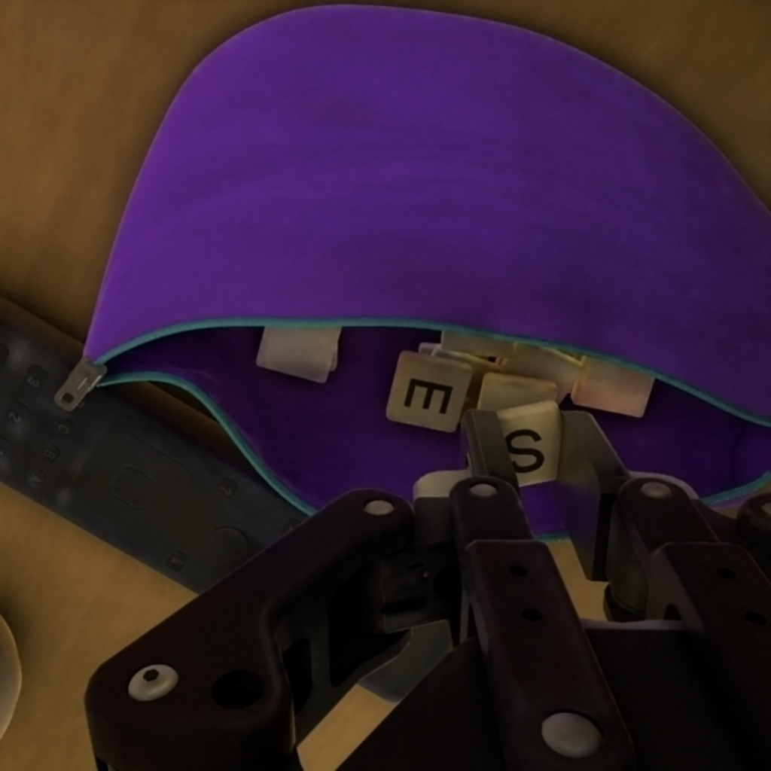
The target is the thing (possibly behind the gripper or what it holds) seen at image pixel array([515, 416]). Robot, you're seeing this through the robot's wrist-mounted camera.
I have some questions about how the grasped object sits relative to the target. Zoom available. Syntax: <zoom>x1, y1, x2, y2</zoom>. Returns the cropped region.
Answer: <zoom>420, 300, 640, 520</zoom>
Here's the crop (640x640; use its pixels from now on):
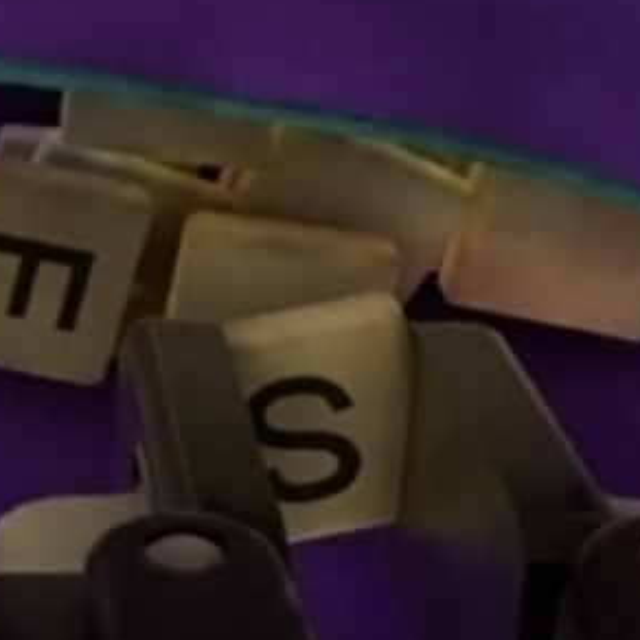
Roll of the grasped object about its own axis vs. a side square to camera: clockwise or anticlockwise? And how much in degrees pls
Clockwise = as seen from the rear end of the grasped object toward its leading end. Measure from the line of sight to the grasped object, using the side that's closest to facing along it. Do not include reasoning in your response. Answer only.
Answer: Clockwise, 7°
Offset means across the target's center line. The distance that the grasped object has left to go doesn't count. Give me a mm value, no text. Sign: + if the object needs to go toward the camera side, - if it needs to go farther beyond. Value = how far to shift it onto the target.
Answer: -3.2
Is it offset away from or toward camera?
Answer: Toward
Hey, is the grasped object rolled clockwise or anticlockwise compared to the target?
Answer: Anticlockwise
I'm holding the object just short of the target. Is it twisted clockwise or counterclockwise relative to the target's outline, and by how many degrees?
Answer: Counterclockwise, 21 degrees.
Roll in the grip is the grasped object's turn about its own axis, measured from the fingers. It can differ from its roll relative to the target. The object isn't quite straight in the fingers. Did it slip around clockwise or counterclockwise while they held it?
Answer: It slipped around counterclockwise, 14 degrees.
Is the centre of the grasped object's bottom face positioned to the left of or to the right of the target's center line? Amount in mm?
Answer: Left, 0.3 mm
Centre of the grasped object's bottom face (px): (294, 412)
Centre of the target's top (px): (276, 338)
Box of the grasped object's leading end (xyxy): [157, 285, 427, 532]
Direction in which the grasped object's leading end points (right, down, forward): [0.01, -0.40, 0.91]
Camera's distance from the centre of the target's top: 19.4 cm
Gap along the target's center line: 18.5 mm
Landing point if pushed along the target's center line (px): (264, 307)
